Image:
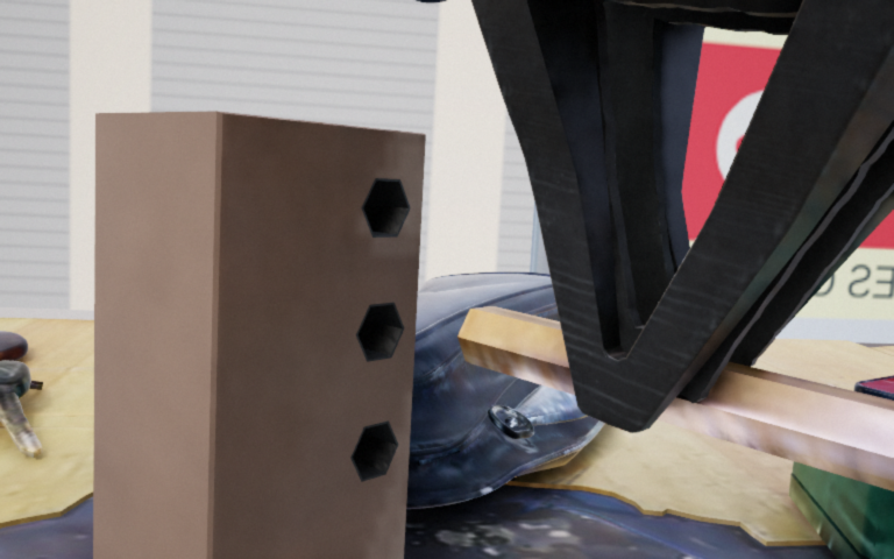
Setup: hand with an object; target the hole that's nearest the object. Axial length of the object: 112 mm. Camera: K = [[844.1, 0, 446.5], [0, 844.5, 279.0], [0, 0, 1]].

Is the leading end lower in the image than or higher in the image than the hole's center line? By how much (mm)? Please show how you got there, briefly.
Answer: Leading end at [474, 332], hole at [380, 331]
Gap along the axis ≈ 24.5 mm
Pushed straight in, it lands at [380, 312]
Its miss has a component of 19.1 px toward the top of the picture
Scale that way ≈ 5.06 px/mm
Offset = 19.1 / 5.06 = 3.8 mm
Final answer: 3.8 mm higher
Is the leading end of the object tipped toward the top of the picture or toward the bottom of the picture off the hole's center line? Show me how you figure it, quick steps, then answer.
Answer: Leading end at [474, 332]
50 mm back along its center line: [745, 404]
If it were straight, that would be at [746, 391]
The difference has a component of 12.1 px toward the bottom of the picture
At about 7.21 px/mm, that's 12.1 / 7.21 = 1.7 mm
Its rear end leans asin(1.7 / 50) = 2° that way, so its leading end points toward the top of the picture
Final answer: Up
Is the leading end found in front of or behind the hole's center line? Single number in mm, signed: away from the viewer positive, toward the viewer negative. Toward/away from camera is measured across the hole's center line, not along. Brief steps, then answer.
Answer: Leading end at [474, 332], hole at [380, 331]
Gap along the axis ≈ 24.5 mm
Pushed straight in, it lands at [380, 312]
Its miss has a component of 5.0 px toward the viewer
Scale that way ≈ 3.62 px/mm
Offset = 5.0 / 3.62 = 1.4 mm
Final answer: -1.4
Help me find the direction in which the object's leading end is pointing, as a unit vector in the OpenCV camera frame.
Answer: [-0.73, -0.16, 0.66]
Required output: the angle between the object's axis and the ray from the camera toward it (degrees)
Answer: 51
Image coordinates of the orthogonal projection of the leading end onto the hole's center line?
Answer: [474, 354]
